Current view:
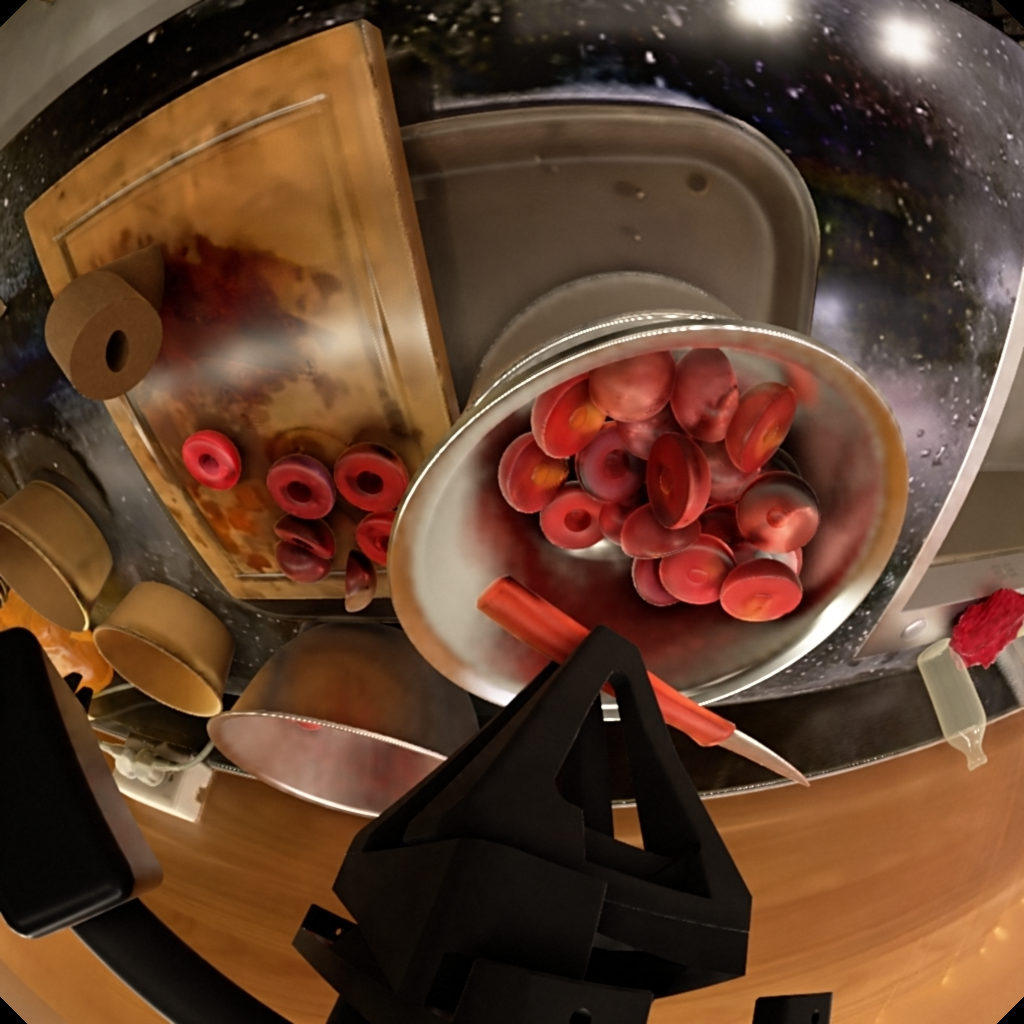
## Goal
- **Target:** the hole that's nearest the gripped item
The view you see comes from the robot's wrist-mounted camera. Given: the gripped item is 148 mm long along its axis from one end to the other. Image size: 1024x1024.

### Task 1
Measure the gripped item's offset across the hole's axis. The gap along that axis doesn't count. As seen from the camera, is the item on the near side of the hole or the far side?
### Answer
far
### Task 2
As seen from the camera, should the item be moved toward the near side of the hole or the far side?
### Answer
near
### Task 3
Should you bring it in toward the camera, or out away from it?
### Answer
In toward the camera
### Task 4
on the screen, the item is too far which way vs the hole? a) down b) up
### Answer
b
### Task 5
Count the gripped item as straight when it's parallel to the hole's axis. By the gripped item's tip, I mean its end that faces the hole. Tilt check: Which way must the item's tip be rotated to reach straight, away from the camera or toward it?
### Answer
The tip must be rotated 9° away from the camera.
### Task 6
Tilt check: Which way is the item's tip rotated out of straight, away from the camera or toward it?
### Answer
The tip is rotated 9° toward the camera.
